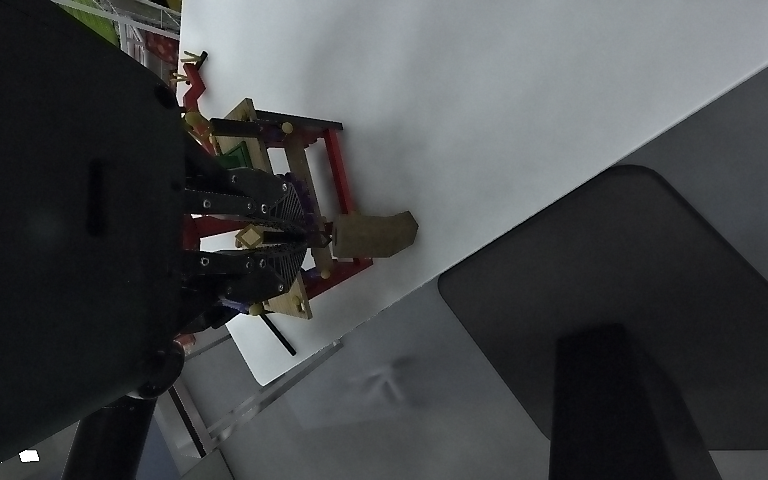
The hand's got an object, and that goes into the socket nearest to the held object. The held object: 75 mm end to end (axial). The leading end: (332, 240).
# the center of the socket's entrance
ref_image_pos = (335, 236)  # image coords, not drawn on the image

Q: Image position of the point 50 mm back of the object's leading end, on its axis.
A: (271, 237)

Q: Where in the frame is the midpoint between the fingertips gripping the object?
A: (300, 238)

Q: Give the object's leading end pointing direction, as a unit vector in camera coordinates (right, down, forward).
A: [0.85, 0.03, 0.53]

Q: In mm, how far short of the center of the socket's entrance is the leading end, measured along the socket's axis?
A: 3 mm

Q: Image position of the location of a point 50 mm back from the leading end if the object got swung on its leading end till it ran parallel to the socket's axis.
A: (270, 238)

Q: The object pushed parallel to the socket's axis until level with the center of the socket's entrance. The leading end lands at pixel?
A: (335, 240)

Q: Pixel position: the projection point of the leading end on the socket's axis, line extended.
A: (332, 236)

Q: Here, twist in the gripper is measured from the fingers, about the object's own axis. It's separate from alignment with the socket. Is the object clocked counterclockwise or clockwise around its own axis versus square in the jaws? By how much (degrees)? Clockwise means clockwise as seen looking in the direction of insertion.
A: Can't tell exactly from this view: probably between 5° counterclockwise and 34° counterclockwise. I'd look again from closer, or from another side.

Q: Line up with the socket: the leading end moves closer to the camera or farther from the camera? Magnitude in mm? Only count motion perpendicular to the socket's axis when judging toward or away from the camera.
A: Can't tell exactly from this view: probably between 10 mm closer and 9 mm farther. I'd look again from closer, or from another side.

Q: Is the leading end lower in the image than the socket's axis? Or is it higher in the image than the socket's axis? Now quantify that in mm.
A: lower, 4 mm

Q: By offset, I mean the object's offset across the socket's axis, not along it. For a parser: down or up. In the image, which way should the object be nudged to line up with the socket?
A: up
